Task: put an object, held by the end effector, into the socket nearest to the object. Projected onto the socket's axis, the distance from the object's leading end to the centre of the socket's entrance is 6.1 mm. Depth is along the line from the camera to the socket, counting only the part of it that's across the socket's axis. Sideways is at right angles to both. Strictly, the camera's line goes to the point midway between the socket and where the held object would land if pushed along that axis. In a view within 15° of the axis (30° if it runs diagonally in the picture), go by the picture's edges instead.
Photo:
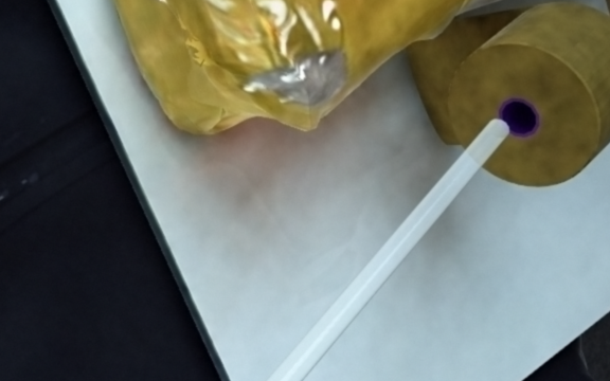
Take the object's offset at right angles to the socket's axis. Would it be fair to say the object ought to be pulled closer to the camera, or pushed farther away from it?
pulled

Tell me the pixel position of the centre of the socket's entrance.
(518, 117)

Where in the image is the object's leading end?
(498, 128)

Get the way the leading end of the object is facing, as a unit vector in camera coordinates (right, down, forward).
[0.63, -0.61, 0.47]

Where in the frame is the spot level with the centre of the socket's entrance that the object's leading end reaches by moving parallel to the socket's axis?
(510, 118)
